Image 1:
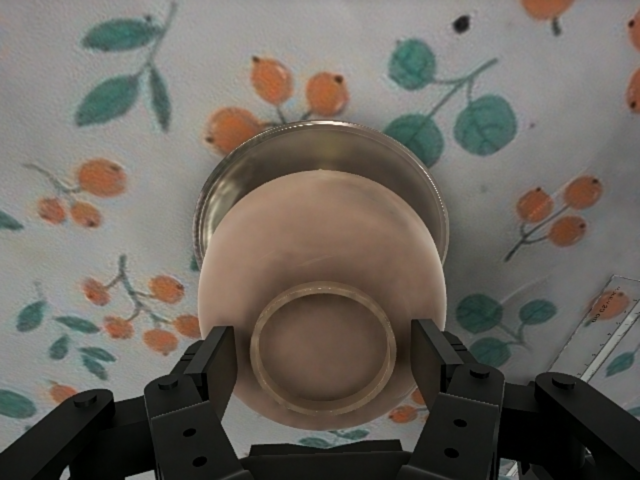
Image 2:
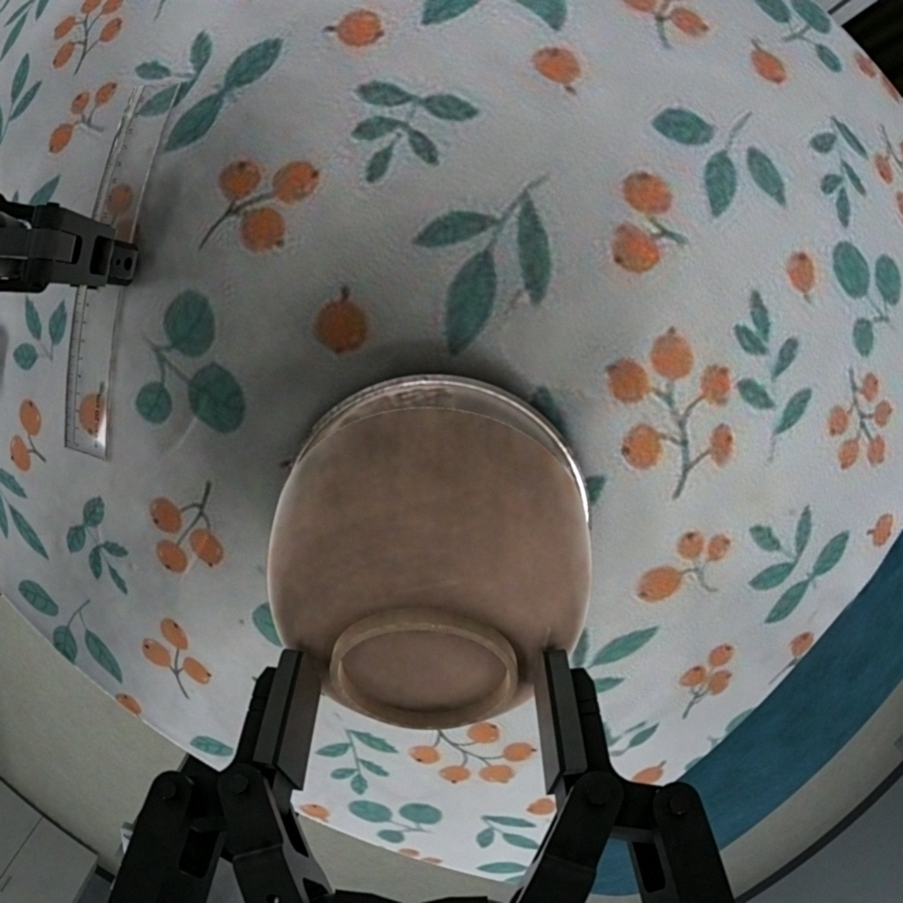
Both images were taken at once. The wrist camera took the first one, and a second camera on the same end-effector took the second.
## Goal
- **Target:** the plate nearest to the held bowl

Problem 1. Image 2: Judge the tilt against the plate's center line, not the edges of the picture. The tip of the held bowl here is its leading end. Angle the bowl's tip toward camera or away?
away
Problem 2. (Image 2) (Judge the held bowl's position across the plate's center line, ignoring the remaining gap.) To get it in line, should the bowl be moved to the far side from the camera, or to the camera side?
To the far side from the camera, 6.0 mm.
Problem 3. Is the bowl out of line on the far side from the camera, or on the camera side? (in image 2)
On the camera side, 6.0 mm.
